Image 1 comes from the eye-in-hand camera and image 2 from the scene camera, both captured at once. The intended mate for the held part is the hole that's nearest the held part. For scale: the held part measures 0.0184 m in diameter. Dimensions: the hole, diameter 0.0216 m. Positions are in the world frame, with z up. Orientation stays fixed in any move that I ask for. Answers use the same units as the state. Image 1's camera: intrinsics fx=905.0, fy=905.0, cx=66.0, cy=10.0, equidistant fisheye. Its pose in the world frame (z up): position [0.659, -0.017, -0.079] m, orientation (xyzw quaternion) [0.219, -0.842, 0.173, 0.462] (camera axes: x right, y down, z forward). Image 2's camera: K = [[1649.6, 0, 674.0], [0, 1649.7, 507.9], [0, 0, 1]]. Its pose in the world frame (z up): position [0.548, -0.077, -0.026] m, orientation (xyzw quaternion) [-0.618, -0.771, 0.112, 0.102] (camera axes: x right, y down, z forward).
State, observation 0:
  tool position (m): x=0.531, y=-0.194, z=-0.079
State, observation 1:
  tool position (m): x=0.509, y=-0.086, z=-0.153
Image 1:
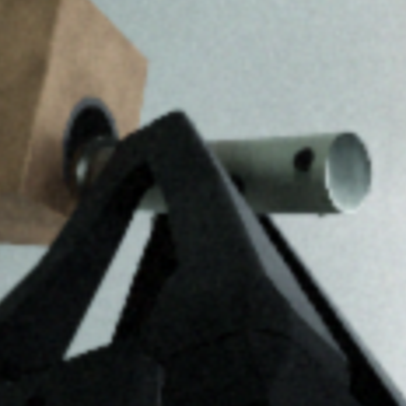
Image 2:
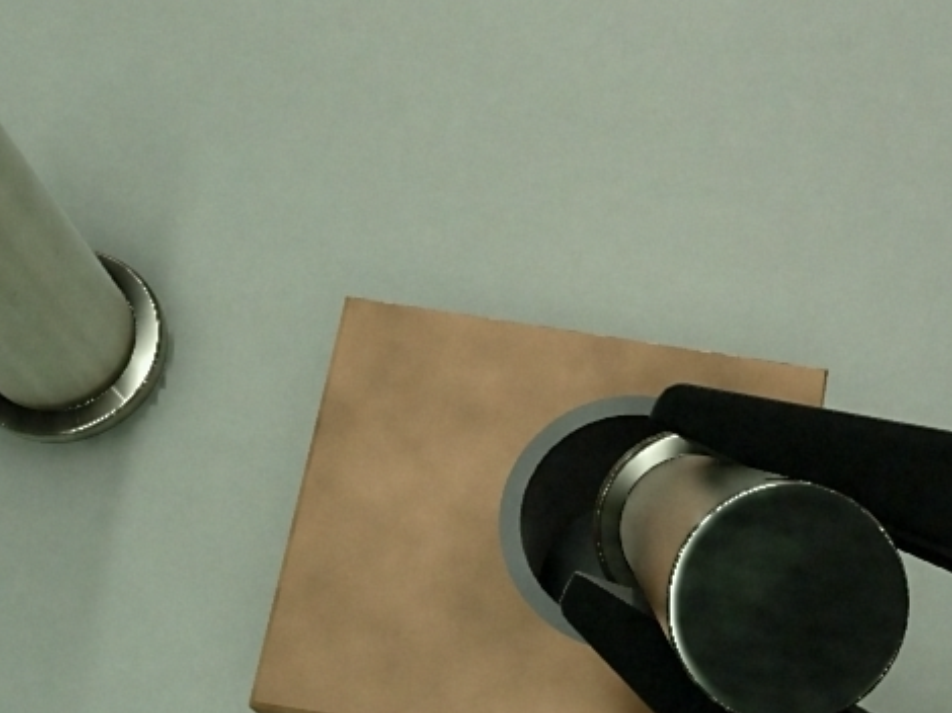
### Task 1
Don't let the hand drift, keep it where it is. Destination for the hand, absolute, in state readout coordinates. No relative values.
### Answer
x=0.509, y=-0.086, z=-0.153
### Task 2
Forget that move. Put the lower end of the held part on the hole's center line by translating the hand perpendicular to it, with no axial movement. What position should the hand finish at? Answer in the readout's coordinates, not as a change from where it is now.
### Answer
x=0.509, y=-0.092, z=-0.153
